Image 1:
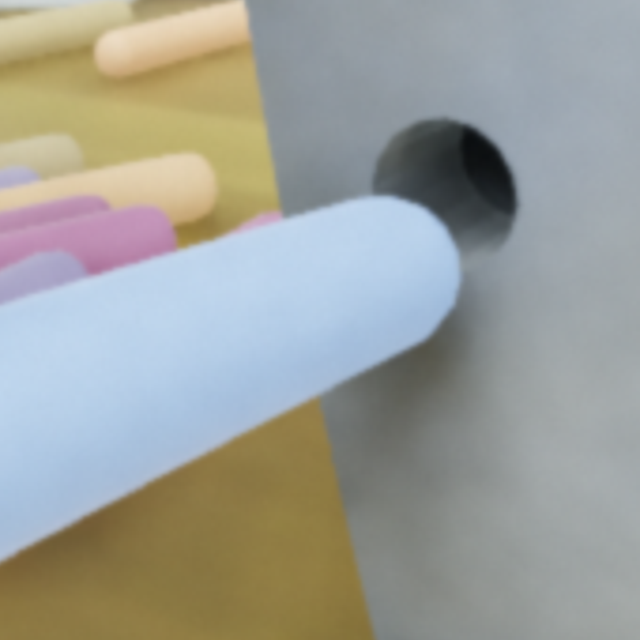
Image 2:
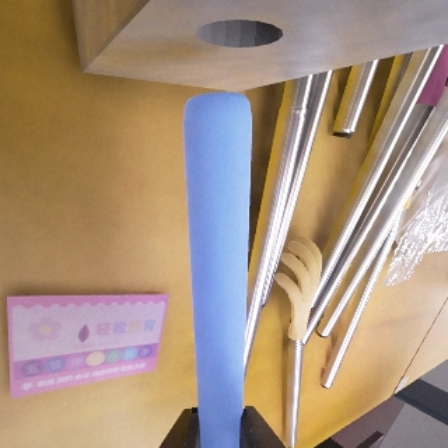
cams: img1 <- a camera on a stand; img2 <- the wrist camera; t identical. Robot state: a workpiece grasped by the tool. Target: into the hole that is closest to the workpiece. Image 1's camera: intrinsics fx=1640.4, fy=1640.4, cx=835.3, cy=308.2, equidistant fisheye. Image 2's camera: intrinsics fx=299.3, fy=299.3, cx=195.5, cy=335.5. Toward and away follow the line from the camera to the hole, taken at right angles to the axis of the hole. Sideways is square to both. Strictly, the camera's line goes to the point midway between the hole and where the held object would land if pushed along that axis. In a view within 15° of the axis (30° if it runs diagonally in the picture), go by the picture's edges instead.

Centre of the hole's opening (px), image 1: (443, 195)
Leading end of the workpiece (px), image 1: (398, 267)
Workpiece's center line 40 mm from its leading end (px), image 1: (116, 381)
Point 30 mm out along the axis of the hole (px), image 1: (260, 298)
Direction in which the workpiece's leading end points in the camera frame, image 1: [0.19, -0.19, 0.96]
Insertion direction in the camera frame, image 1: [0.21, -0.29, 0.93]
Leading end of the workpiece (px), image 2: (216, 99)
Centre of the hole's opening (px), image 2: (239, 35)
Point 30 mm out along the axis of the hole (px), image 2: (223, 231)
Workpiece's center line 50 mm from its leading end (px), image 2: (219, 342)
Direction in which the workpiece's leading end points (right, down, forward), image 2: [-0.05, -0.89, -0.46]
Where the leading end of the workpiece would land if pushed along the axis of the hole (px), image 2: (219, 40)
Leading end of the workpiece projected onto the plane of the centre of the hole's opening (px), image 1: (439, 242)
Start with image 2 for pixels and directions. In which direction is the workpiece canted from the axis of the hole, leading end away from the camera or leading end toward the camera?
Away
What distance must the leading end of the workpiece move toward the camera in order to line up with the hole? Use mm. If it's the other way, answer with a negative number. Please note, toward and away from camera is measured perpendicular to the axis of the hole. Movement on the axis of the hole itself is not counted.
2.9
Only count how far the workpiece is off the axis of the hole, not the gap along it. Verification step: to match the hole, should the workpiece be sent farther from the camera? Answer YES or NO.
NO
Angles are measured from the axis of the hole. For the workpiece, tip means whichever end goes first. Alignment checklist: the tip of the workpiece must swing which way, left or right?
right
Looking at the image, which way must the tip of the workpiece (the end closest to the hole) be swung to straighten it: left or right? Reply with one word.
right
